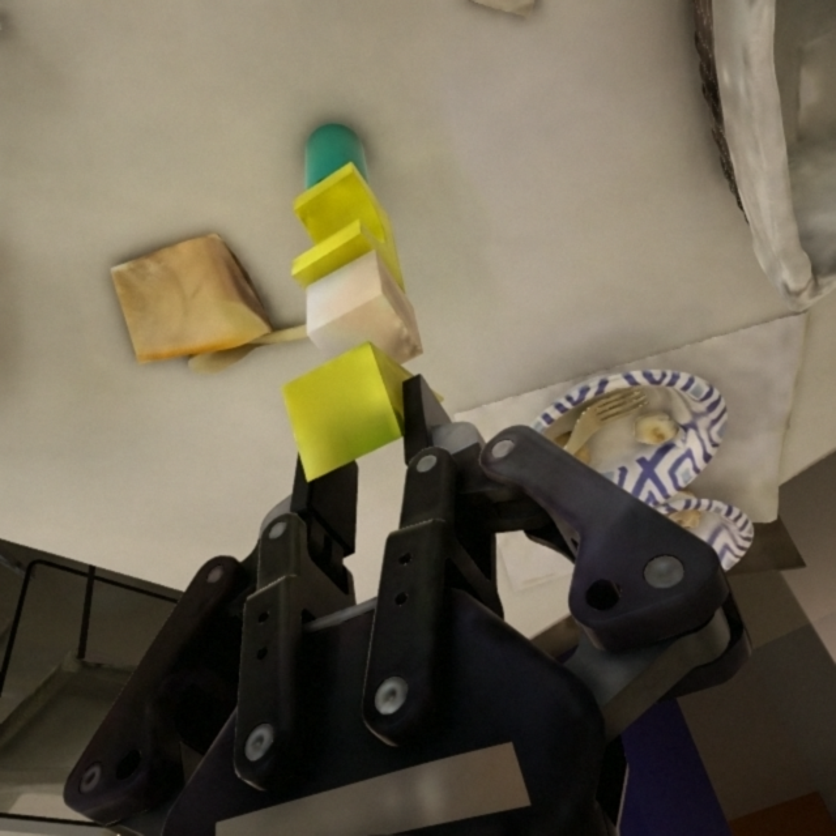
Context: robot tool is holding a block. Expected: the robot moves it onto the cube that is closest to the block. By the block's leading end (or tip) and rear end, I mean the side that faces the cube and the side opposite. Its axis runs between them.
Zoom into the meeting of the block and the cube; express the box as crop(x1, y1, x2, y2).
crop(150, 270, 510, 630)
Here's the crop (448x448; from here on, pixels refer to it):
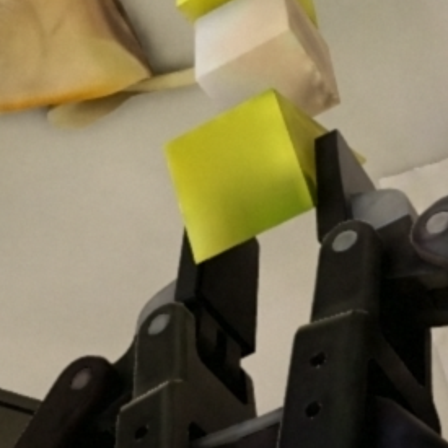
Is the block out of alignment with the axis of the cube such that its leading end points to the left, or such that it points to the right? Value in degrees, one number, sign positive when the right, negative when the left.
-10.9
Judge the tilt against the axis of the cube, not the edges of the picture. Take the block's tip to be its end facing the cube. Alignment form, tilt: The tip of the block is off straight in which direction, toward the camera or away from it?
The tip is off straight by 24.3° toward the camera.
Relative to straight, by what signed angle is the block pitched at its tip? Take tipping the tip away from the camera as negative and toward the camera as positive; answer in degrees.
+24.3°
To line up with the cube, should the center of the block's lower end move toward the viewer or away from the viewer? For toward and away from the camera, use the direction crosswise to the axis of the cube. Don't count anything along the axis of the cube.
toward
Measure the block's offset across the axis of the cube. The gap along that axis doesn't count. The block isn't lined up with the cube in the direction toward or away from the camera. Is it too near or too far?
Too far
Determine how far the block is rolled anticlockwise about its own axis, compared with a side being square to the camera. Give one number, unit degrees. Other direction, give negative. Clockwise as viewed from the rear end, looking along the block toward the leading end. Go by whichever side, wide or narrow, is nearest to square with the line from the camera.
+19.1
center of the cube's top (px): (270, 92)
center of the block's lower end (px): (276, 153)
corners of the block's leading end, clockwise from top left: (162, 145), (273, 87), (366, 159), (278, 201)
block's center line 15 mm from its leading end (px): (293, 205)
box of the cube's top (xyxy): [192, 26, 343, 150]
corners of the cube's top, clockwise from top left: (192, 80), (289, 26), (343, 104), (252, 150)
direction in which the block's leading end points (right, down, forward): [-0.32, -0.88, 0.35]
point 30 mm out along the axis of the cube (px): (279, 168)
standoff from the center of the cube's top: 16.6 mm
